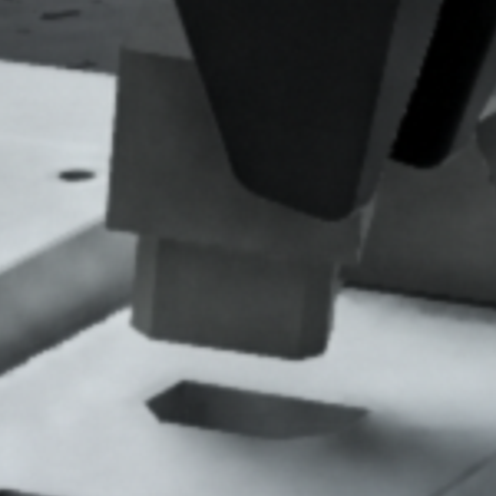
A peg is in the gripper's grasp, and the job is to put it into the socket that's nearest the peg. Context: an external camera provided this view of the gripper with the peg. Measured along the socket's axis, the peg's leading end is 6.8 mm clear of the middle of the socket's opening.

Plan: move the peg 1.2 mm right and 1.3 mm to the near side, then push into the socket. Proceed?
Not yet. Swing the peg's top 7 degrees left and 6 degrees to the far side, pivoting on its bottom. Then make that move, and push it straight in.
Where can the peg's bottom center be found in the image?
(230, 331)
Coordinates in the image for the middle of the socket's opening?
(248, 411)
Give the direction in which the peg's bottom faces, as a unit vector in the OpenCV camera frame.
[-0.13, 0.87, 0.47]
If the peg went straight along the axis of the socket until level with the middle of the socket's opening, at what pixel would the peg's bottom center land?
(233, 407)
